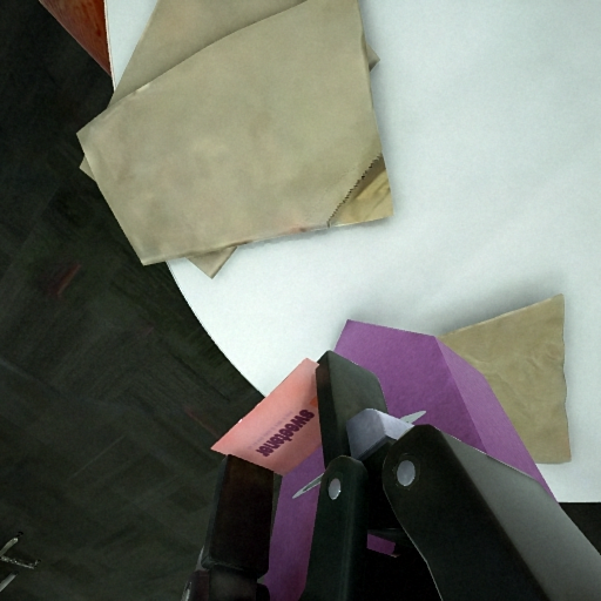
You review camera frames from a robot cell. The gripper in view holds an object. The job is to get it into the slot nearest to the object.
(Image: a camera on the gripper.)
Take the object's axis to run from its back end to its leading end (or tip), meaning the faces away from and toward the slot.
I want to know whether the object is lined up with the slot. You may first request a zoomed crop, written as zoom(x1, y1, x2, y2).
zoom(140, 301, 440, 601)
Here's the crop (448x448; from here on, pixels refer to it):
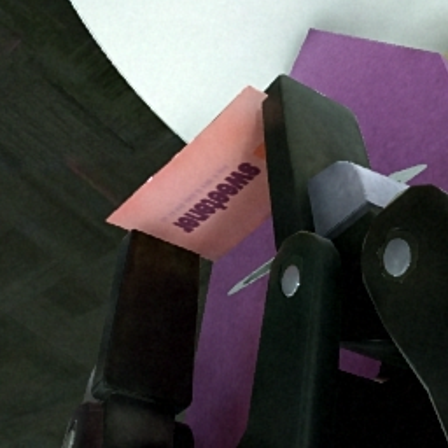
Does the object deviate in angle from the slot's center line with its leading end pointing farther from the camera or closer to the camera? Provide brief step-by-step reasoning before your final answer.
If it were straight, the object would be seen about 62° from end-on
It's seen about 58° from end-on
Its back end leans 62 - 58 = 4° closer to the camera, so its leading end points farther from the camera
Final answer: farther
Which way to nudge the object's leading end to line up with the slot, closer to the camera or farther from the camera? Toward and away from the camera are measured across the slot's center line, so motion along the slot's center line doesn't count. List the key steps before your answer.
Leading end at (279, 210), slot at (313, 238)
Gap along the axis ≈ 15.0 mm
Pushed straight in, it lands at (323, 238)
Its miss has a component of 9.6 px closer to the camera
Scale that way ≈ 2.13 px/mm
Offset = 9.6 / 2.13 = 4.5 mm
Final answer: farther
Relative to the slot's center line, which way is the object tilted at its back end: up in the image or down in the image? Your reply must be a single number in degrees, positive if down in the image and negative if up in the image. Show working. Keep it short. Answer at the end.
Leading end at (279, 210)
30 mm back along its center line: (180, 166)
If it were straight, that would be at (185, 149)
The difference has a component of 17.5 px down in the image
At about 4.33 px/mm, that's 17.5 / 4.33 = 4.0 mm
Its back end leans asin(4.0 / 30) = 8° that way, so its leading end points up in the image
Final answer: +8
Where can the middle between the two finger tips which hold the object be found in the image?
(229, 164)
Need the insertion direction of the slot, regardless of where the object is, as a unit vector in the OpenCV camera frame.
[0.79, 0.58, 0.19]
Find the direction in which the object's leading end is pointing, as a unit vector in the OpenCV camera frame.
[0.82, 0.48, 0.31]
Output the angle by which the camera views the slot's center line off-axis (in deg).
58°
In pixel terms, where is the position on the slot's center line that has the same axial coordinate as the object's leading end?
(270, 210)
